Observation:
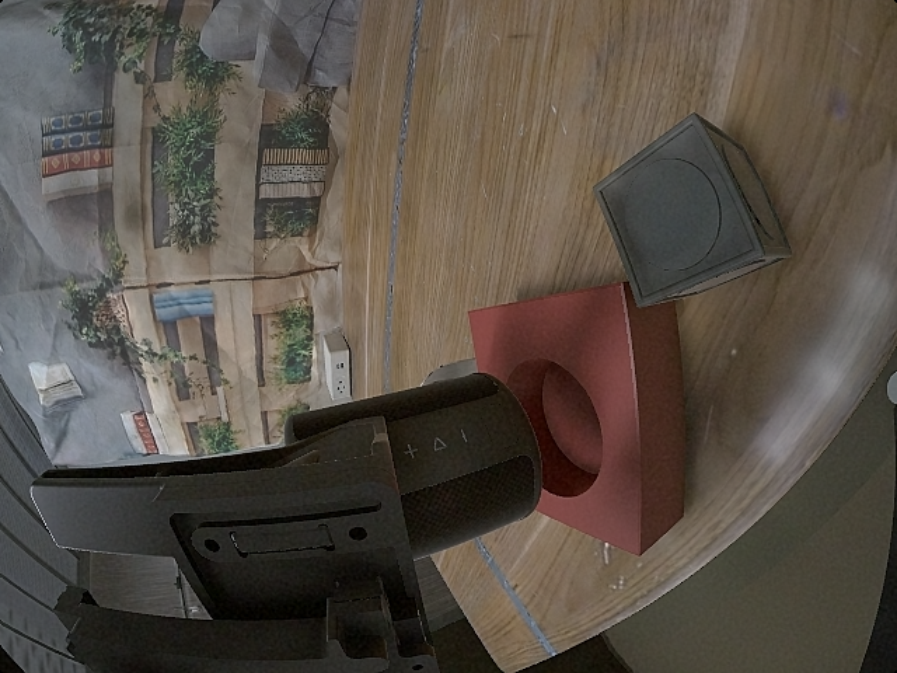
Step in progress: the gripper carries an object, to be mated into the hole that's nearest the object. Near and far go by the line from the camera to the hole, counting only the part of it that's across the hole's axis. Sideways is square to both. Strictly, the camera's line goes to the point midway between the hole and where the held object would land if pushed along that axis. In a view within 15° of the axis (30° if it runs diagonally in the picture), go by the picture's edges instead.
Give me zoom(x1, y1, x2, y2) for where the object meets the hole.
zoom(300, 200, 680, 580)
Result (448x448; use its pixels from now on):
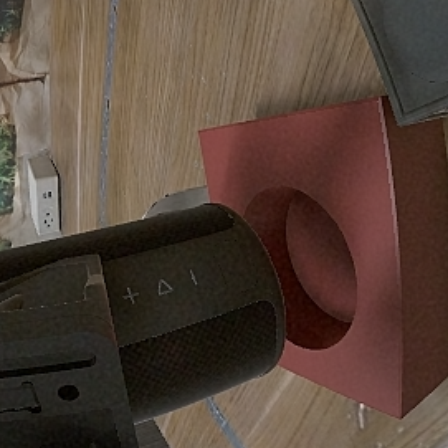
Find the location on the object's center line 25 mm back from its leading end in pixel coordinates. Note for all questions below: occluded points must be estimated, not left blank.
[185, 305]
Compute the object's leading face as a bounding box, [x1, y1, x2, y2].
[196, 203, 289, 370]
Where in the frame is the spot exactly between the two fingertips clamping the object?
[99, 355]
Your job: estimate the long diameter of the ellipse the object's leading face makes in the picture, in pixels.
173
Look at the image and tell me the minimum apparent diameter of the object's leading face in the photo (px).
79
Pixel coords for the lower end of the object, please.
[236, 289]
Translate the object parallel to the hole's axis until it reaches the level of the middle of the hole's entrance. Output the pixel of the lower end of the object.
[292, 266]
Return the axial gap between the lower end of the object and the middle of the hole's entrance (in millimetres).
33.6
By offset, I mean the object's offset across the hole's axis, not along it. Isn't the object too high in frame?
Yes
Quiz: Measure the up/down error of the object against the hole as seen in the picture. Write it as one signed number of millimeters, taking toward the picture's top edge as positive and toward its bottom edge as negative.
+1.5 mm
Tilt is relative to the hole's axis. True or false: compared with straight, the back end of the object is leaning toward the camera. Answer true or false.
false
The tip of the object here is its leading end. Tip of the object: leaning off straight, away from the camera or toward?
Toward
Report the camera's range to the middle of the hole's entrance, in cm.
22.4 cm
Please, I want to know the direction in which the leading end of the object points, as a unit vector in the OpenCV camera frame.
[0.91, -0.17, 0.38]
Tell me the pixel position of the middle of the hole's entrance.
[291, 270]
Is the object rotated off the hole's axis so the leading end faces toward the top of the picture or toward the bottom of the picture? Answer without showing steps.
down
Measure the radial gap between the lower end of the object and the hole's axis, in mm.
2.3
